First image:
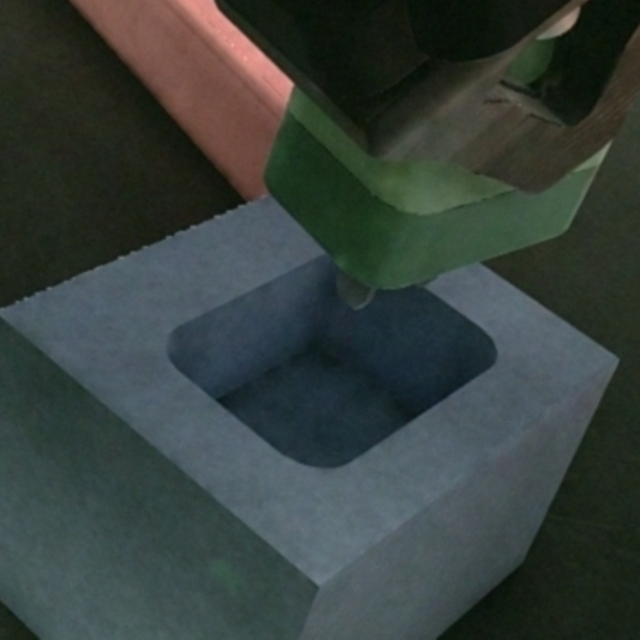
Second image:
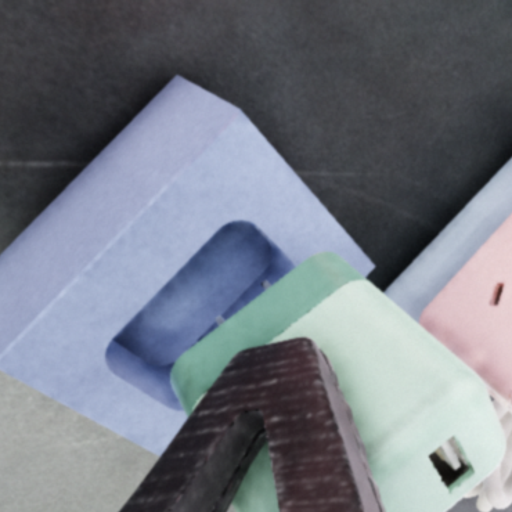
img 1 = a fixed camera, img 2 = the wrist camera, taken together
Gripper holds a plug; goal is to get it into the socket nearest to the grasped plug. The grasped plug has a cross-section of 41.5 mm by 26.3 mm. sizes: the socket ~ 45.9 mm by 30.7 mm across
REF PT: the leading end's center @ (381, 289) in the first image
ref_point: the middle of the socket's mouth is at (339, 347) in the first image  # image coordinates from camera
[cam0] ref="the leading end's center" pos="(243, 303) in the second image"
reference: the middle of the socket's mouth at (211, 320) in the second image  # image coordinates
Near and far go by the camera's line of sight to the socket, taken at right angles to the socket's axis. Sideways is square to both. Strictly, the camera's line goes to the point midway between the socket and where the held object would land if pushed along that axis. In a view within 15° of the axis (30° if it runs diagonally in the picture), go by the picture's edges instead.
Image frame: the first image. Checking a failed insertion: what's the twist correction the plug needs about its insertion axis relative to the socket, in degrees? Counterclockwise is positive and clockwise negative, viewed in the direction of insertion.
10°
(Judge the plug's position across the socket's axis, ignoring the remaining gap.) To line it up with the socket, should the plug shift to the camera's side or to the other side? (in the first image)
the camera's side
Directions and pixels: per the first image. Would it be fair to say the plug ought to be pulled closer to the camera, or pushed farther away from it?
pulled
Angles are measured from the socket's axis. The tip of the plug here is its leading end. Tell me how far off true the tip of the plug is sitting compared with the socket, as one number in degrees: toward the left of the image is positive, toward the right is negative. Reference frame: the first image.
2°
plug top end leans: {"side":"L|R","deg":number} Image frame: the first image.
{"side":"R","deg":2}
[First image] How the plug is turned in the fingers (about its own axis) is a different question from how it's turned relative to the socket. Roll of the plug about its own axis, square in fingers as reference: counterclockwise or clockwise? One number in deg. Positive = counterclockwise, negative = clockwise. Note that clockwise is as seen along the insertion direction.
-2
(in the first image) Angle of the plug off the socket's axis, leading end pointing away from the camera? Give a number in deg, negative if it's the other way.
3
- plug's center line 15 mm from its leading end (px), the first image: (416, 208)
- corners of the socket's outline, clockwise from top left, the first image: (144, 343), (355, 238), (515, 351), (318, 484)
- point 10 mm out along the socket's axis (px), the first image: (359, 291)
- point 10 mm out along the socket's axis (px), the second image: (227, 341)
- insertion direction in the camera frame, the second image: [-0.45, -0.41, 0.79]
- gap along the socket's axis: 6.0 mm
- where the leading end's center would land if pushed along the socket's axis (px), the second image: (234, 292)
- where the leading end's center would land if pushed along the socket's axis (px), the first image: (369, 322)
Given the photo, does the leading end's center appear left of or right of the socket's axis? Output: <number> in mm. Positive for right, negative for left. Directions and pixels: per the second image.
8.0
